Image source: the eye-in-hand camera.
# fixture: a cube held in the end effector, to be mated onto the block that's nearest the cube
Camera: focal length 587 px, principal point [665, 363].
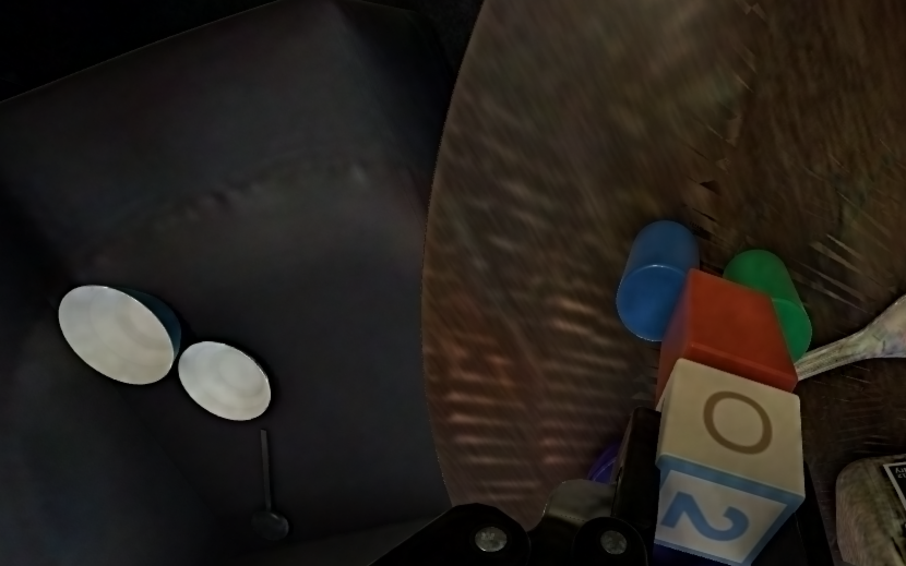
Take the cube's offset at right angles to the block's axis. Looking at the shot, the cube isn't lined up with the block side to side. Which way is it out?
Left
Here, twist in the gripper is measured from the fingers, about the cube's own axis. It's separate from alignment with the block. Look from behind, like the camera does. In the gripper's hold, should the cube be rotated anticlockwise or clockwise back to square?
It should be rotated clockwise by 1.7 degrees.
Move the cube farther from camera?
Yes
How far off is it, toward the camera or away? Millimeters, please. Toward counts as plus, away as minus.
+0.9 mm
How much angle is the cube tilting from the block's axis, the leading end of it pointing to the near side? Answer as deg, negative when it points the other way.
12.8
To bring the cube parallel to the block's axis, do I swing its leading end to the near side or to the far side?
far side
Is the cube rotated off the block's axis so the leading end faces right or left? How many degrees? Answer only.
right, 6.6°
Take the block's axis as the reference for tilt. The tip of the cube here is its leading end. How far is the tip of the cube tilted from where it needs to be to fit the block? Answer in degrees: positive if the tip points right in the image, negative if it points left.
+6.6°
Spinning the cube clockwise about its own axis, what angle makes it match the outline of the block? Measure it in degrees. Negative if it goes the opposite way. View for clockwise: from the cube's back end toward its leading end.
1.2
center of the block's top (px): [723, 408]
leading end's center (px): [717, 416]
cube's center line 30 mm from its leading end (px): [708, 517]
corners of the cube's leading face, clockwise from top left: [678, 354], [801, 393], [751, 469], [643, 435]
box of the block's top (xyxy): [650, 341, 801, 468]
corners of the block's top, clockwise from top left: [689, 341], [801, 379], [753, 468], [650, 436]
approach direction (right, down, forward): [0.04, -0.46, 0.89]
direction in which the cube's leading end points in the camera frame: [0.13, -0.65, 0.75]
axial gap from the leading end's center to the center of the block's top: 4.8 mm
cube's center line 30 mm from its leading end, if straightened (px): [723, 495]
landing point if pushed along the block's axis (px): [717, 406]
